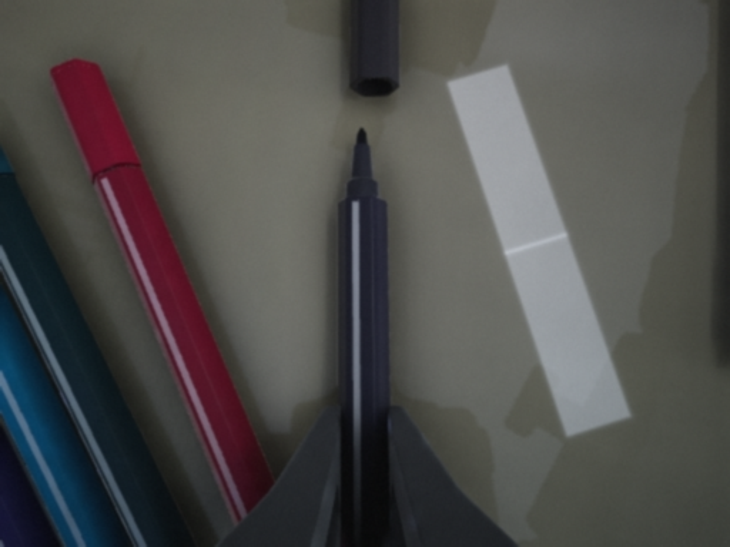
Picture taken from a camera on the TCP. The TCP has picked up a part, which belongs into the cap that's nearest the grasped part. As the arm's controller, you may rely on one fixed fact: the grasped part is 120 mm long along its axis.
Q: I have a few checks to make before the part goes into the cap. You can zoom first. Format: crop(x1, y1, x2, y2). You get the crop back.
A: crop(220, 10, 500, 290)
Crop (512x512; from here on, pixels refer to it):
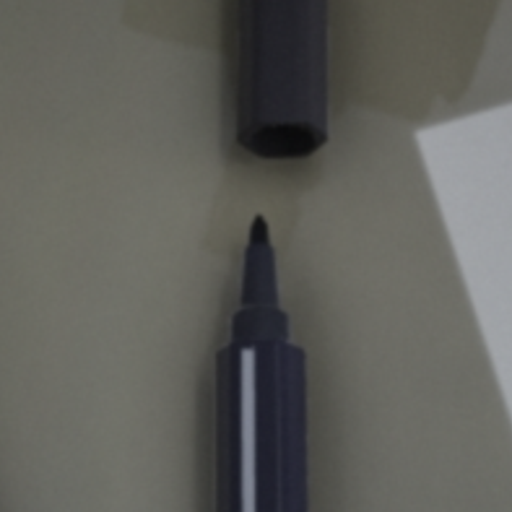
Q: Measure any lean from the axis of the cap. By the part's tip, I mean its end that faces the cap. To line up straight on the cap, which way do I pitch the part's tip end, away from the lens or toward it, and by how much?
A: Toward the lens, 3°
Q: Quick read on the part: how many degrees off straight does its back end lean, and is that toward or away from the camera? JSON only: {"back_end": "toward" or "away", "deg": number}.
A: {"back_end": "toward", "deg": 3}
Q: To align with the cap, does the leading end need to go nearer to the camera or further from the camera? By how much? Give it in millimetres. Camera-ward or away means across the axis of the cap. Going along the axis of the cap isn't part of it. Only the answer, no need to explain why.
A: further, 0.2 mm
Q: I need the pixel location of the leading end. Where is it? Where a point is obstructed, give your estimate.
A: (259, 214)
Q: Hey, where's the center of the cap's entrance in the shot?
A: (282, 140)
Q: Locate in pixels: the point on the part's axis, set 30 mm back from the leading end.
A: (261, 451)
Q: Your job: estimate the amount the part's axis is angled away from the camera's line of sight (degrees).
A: 65°
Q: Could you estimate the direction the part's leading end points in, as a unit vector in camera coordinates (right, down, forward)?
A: [-0.01, -0.99, 0.16]
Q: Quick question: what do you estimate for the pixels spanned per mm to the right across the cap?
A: 8.0
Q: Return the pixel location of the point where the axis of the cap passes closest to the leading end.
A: (282, 214)
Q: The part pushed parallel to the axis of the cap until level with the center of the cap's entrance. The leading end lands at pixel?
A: (259, 140)
